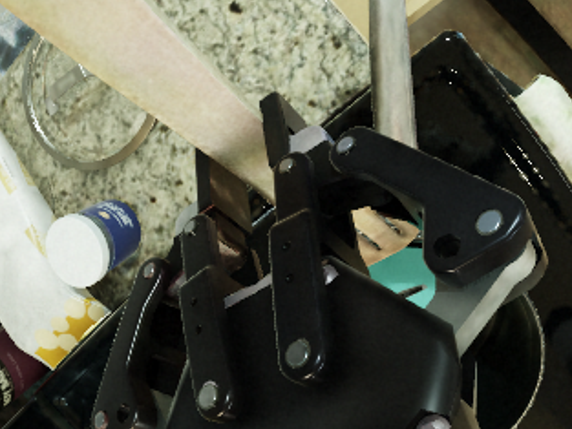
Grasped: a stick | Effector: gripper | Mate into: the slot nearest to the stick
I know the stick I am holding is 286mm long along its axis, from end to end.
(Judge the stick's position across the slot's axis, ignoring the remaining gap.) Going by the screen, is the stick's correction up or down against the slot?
The correction is down on the screen.
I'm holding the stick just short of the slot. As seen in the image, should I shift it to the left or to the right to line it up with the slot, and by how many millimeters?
To the left, 13 mm
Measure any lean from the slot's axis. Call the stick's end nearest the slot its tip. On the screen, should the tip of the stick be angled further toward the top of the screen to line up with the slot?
Yes
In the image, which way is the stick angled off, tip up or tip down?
Tip down
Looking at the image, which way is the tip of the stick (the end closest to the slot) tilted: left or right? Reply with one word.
right
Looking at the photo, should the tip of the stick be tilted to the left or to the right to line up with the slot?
To the left.
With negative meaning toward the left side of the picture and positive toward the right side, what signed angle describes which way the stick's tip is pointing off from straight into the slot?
+13°
